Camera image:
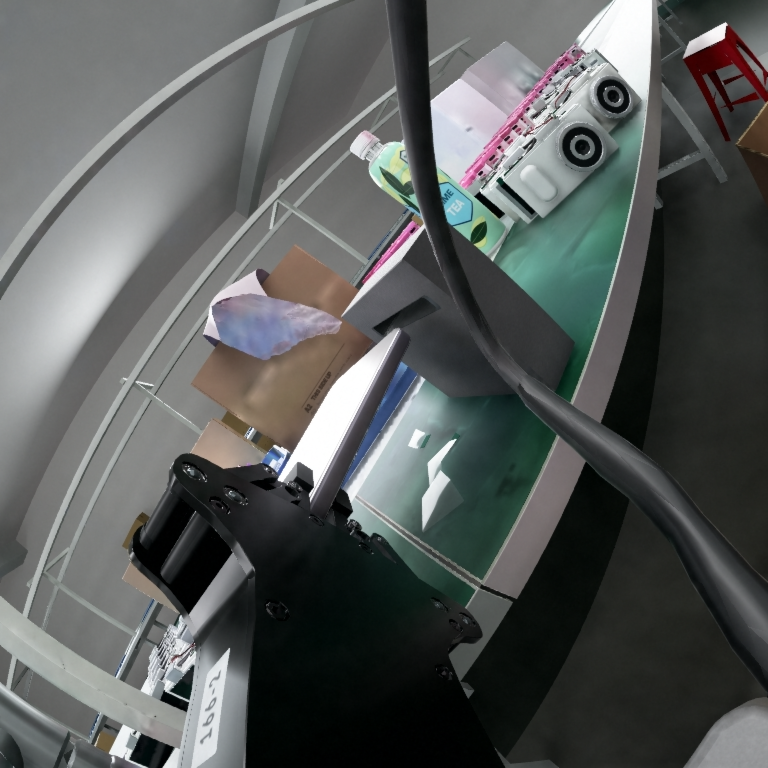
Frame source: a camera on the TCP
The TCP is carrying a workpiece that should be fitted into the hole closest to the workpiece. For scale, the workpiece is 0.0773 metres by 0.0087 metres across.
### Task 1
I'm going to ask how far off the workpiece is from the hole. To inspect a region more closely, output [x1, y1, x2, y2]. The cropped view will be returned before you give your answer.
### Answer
[240, 250, 540, 550]
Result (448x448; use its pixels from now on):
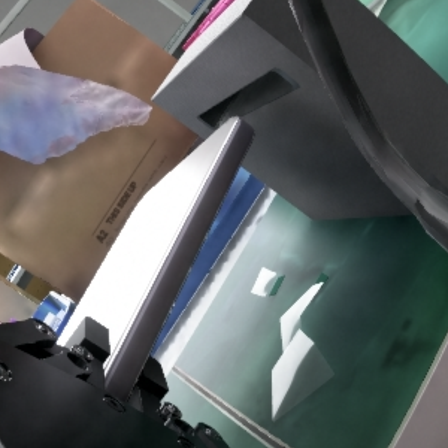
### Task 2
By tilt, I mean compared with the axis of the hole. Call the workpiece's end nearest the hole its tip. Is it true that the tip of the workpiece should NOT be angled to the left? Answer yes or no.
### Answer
yes
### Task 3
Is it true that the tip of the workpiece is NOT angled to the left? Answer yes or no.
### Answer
no
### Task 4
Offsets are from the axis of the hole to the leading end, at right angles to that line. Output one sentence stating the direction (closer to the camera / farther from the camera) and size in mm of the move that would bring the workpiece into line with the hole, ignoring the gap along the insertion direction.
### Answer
Move it 2.7 mm closer to the camera.
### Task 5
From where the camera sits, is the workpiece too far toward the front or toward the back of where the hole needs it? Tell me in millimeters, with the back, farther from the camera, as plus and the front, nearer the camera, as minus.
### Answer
+2.7 mm
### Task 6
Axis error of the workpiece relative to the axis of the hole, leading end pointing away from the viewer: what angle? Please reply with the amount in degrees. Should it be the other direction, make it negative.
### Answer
+25
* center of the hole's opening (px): x=239, y=104
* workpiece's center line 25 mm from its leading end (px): x=167, y=212
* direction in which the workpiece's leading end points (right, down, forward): [0.35, -0.71, 0.61]
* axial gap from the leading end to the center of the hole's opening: 29.3 mm
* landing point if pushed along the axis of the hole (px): x=233, y=103
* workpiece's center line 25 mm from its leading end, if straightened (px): x=158, y=219
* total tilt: 25 deg
